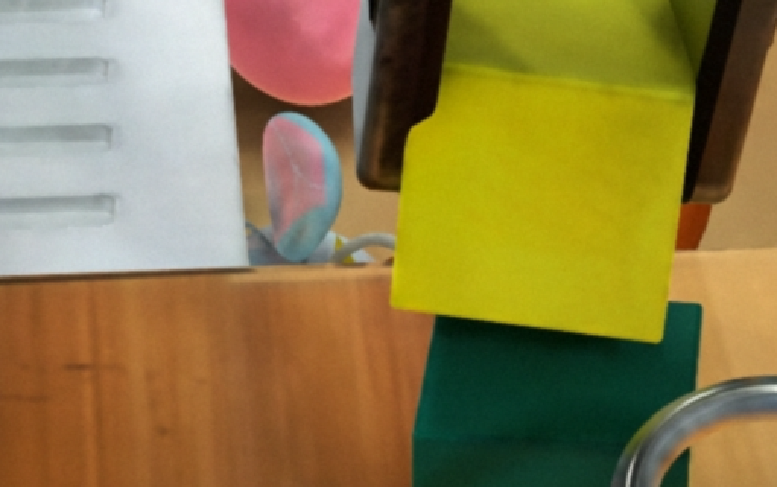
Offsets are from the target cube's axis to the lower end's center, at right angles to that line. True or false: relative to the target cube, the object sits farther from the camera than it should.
True
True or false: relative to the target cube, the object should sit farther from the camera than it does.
False
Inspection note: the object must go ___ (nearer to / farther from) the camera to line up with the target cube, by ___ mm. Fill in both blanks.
Nearer to, 8.1 mm
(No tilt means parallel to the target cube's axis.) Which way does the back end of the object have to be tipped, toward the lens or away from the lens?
Toward the lens
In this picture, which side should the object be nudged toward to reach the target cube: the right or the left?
It should be nudged toward the right.
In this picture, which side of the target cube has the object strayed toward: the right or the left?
It has strayed toward the left.
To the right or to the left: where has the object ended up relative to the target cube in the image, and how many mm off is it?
To the left, 2.9 mm
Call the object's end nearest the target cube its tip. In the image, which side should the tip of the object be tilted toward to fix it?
Right
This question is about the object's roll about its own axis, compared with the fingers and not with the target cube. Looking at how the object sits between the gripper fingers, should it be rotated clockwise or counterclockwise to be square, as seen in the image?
Counterclockwise
